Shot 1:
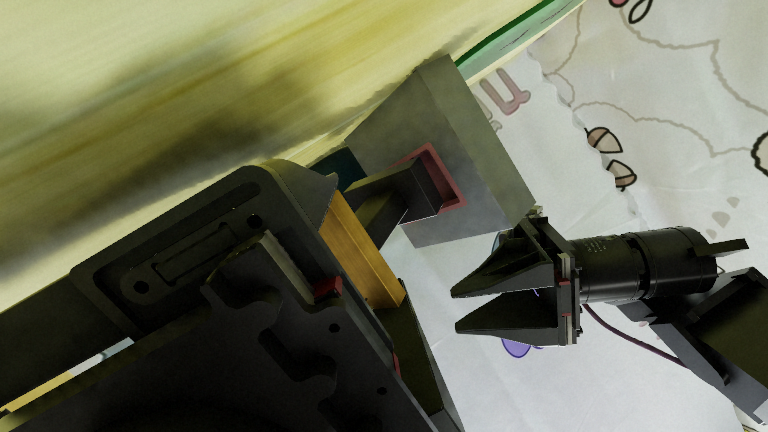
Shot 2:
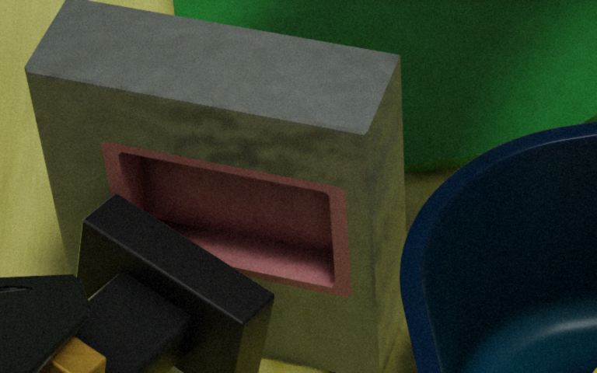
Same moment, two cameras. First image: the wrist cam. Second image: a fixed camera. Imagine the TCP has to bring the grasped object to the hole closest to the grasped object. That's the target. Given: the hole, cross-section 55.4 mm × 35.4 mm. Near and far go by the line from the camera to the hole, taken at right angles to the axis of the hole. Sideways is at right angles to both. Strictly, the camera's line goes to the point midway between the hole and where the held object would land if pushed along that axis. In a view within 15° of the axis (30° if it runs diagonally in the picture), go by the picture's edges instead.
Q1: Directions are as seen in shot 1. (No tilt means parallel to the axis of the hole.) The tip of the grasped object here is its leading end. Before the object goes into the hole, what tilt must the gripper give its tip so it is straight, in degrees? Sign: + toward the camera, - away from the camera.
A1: +15.4°

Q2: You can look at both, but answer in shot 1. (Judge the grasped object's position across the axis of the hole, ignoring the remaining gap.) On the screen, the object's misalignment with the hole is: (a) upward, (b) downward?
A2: (a) upward

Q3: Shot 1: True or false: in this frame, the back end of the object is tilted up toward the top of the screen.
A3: False

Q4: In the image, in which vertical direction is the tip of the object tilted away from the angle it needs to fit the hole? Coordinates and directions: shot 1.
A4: Up

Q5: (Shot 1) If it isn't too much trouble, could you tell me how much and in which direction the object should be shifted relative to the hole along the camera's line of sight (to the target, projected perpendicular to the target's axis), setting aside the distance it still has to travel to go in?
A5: 5.8 mm away from the camera

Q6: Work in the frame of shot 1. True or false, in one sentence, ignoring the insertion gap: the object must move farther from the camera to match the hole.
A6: True, it must move farther from the camera.

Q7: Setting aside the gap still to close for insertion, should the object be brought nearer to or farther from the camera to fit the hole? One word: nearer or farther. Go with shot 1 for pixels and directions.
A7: farther

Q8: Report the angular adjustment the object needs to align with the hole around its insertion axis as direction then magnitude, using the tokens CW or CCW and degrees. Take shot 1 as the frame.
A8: CCW 10.4

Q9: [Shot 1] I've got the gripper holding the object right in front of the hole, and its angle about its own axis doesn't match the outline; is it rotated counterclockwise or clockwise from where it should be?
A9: It's rotated 10.4° clockwise from where it should be.
